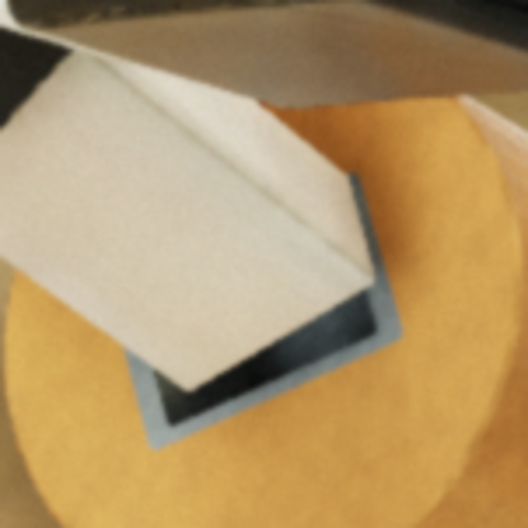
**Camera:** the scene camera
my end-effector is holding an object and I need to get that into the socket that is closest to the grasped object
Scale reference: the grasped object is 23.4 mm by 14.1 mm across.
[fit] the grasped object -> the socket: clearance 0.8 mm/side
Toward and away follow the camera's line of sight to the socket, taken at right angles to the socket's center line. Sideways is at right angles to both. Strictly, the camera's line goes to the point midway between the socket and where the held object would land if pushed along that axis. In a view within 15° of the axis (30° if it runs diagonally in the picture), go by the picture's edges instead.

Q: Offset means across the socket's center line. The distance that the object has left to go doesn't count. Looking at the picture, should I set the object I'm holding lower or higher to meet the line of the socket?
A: lower
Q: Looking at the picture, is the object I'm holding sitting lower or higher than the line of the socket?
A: higher
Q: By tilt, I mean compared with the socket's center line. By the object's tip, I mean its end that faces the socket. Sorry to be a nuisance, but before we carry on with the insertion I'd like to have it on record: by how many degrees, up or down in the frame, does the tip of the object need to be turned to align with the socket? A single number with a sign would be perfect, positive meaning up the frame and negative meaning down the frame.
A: +8°
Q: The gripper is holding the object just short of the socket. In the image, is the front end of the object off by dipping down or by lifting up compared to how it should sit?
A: down
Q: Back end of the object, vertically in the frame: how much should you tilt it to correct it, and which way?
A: 8°, down
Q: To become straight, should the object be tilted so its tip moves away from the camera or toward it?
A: It should be tilted so its tip moves away from the camera.
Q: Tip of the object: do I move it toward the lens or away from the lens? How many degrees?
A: Away from the lens, 12°
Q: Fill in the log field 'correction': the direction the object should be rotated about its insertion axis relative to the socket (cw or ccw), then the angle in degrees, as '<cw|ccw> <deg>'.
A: cw 5
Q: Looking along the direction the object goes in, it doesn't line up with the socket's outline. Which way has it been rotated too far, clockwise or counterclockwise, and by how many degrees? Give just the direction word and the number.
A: counterclockwise 5
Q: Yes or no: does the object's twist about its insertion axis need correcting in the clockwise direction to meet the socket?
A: Yes
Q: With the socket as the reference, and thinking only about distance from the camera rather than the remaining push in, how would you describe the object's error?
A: Closer to the camera than the target
